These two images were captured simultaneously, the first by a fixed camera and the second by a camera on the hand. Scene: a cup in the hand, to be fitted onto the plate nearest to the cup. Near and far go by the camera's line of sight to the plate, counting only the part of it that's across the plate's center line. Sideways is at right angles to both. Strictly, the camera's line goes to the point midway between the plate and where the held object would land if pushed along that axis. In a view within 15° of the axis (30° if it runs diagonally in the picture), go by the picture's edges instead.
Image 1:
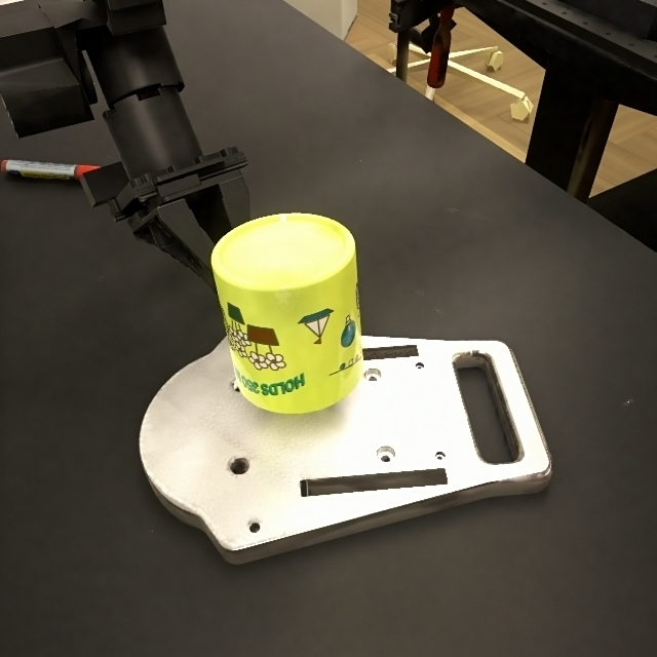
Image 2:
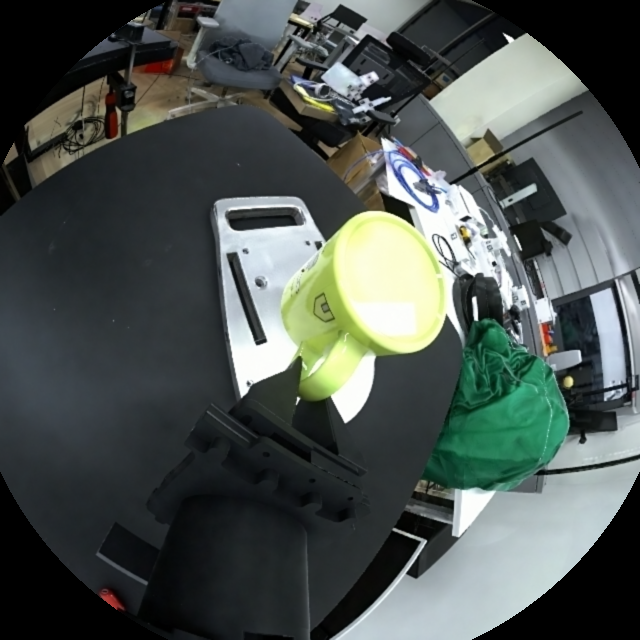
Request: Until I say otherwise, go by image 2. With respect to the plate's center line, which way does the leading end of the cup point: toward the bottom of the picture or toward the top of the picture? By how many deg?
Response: 0°
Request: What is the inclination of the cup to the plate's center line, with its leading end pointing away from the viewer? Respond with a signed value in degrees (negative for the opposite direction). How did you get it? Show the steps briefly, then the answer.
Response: If it were straight, the cup would be seen about 37° from end-on
It's seen about 29° from end-on
Its back end leans 37 - 29 = 8° toward the viewer, so its leading end points away from the viewer
Answer: +8
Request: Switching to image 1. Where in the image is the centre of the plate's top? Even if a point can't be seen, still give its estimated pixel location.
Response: (337, 415)
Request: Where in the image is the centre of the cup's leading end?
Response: (300, 369)
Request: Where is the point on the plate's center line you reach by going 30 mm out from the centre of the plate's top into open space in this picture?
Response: (336, 390)
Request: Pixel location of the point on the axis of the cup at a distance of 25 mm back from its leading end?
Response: (295, 340)
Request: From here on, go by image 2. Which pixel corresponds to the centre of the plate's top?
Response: (299, 301)
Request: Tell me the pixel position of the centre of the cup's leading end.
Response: (327, 310)
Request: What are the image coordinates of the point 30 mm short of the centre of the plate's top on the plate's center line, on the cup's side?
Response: (313, 291)
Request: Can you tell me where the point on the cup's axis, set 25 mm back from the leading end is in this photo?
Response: (341, 304)
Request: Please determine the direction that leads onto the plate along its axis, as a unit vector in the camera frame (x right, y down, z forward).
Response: [-0.51, 0.25, 0.82]
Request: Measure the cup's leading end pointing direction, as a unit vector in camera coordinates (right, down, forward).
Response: [-0.40, 0.17, 0.90]
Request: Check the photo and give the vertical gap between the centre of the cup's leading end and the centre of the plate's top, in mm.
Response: 48.0
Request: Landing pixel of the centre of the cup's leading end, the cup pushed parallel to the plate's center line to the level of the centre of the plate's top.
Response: (302, 323)
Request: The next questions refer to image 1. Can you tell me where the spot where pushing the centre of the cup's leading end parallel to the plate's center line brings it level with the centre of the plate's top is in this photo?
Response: (304, 411)
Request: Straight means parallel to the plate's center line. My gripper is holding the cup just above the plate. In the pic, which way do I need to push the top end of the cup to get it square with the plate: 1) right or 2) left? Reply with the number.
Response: 1
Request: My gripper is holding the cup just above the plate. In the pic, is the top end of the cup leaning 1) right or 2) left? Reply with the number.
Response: 2
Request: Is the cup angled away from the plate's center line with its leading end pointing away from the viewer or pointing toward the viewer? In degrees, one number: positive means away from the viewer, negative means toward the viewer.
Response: -9
